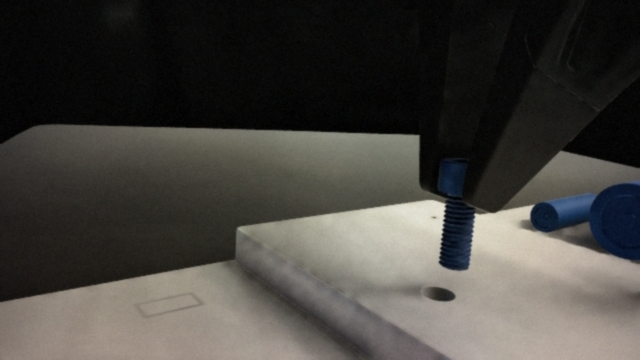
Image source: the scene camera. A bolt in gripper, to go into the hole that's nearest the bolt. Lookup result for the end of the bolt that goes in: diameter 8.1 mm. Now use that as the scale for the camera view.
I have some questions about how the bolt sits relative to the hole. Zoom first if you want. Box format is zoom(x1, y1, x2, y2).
zoom(350, 150, 530, 330)
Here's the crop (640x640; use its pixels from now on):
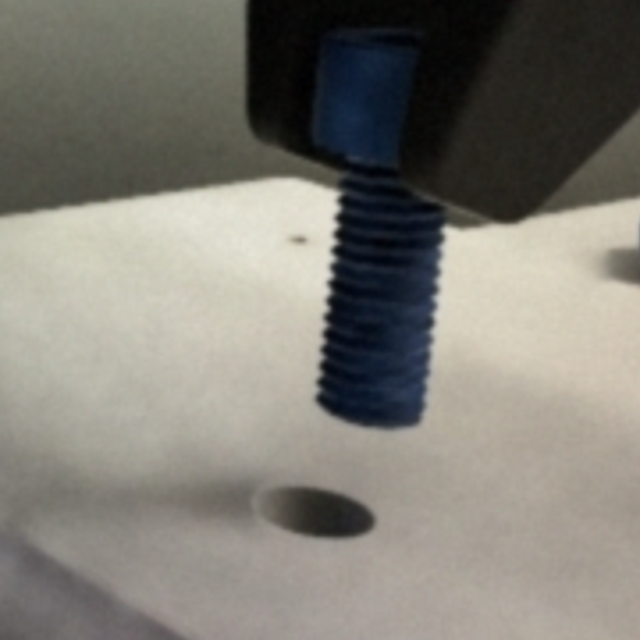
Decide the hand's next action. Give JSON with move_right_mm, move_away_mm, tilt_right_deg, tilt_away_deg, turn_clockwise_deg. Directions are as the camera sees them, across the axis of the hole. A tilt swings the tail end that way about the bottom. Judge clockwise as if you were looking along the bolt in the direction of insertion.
{"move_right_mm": -3.1, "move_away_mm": -2.2, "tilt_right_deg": 1, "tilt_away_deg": -1, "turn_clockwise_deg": 0}
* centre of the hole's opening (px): (313, 510)
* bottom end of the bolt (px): (369, 411)
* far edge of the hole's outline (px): (316, 487)
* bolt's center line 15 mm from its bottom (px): (390, 220)
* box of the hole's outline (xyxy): [253, 486, 373, 536]
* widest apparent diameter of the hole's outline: 121 px
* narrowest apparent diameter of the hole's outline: 47 px
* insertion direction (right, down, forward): [-0.07, 0.98, 0.21]
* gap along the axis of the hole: 8 mm
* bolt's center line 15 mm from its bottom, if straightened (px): (393, 221)
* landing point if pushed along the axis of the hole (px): (356, 506)
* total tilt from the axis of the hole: 1°
